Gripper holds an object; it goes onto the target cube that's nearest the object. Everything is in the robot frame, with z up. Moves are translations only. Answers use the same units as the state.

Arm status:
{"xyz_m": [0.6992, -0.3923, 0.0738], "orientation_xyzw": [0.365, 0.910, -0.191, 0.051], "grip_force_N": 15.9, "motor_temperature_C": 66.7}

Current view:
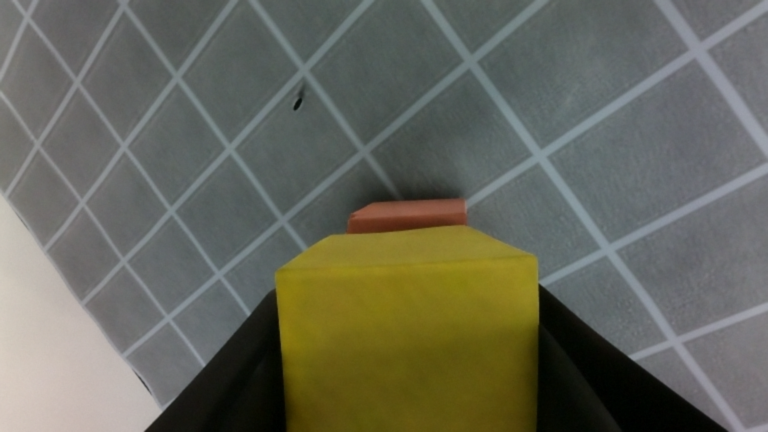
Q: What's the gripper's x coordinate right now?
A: 0.6992
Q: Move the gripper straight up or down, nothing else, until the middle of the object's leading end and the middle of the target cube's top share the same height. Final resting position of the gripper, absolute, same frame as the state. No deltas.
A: [0.6992, -0.3923, 0.0671]
